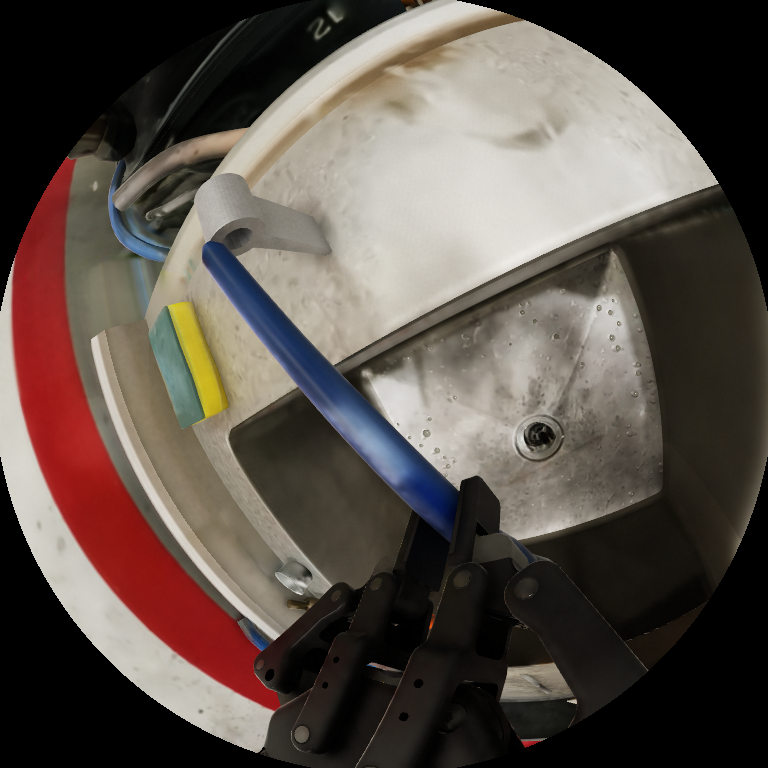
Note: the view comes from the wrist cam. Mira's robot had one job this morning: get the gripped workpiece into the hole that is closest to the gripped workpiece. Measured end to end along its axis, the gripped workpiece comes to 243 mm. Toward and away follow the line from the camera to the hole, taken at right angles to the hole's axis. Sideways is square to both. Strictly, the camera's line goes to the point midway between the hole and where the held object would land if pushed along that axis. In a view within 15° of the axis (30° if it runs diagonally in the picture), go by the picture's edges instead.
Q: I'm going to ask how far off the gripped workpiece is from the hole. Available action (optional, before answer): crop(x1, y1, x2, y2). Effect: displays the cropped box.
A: crop(110, 170, 290, 350)
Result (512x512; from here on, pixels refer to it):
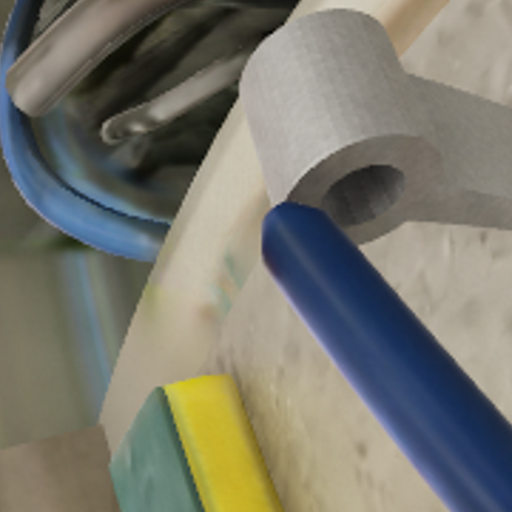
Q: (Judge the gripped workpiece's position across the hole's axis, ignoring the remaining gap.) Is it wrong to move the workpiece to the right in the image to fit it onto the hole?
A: No
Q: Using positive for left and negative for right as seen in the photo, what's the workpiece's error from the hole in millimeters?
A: +10.9 mm
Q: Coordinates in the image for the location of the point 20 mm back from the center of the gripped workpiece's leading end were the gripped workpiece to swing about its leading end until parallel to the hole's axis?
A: (325, 346)
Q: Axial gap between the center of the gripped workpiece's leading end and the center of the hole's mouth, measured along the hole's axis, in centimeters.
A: 0.24 cm
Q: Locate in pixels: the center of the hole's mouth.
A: (362, 196)
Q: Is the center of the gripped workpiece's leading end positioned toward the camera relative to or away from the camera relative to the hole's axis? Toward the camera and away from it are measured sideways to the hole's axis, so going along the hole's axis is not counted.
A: toward
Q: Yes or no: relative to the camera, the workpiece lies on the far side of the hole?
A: No
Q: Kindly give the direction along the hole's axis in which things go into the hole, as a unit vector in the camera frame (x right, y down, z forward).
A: [-0.47, -0.88, -0.09]
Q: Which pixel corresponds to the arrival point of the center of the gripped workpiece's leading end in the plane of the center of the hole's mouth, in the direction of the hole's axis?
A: (274, 203)
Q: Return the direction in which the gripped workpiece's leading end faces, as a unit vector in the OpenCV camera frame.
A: [-0.65, -0.74, -0.19]
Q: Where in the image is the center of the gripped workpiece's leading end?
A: (278, 217)
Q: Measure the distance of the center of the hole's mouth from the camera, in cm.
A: 11.0 cm
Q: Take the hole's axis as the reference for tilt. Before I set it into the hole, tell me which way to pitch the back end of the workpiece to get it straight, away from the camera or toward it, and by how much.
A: Toward the camera by 2°
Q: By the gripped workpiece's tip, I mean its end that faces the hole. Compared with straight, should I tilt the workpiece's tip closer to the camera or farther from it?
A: Farther from the camera.
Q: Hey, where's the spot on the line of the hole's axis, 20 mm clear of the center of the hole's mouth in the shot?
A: (411, 313)
